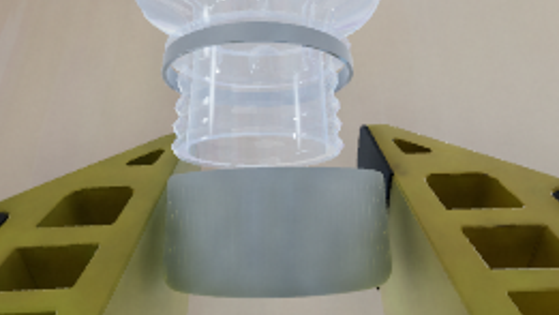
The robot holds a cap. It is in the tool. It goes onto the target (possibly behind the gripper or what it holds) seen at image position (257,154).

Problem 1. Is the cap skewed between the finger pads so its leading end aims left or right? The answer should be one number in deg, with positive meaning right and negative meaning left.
1
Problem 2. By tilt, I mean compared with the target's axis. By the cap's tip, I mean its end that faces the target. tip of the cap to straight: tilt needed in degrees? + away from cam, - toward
+4°
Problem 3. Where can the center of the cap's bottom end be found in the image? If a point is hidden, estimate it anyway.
[276, 177]
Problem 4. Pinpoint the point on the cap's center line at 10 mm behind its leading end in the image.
[277, 246]
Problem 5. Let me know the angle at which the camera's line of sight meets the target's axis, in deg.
79
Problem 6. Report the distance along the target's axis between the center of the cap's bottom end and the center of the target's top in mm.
3.5 mm
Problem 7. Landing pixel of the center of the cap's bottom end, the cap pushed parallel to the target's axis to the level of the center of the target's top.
[275, 155]
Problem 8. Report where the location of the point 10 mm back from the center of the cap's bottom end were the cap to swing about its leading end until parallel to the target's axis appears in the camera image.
[277, 246]
